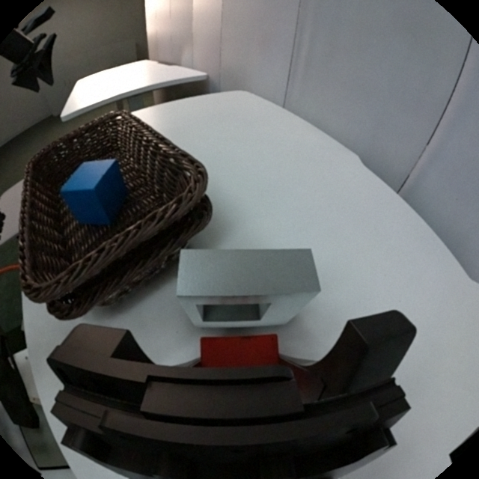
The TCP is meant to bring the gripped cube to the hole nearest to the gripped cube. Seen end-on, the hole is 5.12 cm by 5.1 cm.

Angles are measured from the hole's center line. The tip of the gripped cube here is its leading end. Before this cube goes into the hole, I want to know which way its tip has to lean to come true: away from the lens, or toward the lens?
Away from the lens
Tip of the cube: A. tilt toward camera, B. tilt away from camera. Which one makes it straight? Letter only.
B
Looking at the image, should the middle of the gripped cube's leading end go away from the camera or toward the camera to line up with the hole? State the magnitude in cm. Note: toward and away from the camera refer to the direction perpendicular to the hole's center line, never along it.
Can't tell exactly from this view: probably between 0.30 cm toward and 1.00 cm away. A closer look or another angle would help.
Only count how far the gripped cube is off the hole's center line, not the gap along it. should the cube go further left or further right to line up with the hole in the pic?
further left
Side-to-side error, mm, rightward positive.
3.9 mm
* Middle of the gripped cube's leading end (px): (238, 336)
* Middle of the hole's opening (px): (232, 314)
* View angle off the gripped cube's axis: 89°
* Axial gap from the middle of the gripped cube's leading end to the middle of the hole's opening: 1.80 cm
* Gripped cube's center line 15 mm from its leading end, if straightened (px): (239, 356)
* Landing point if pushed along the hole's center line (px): (237, 314)
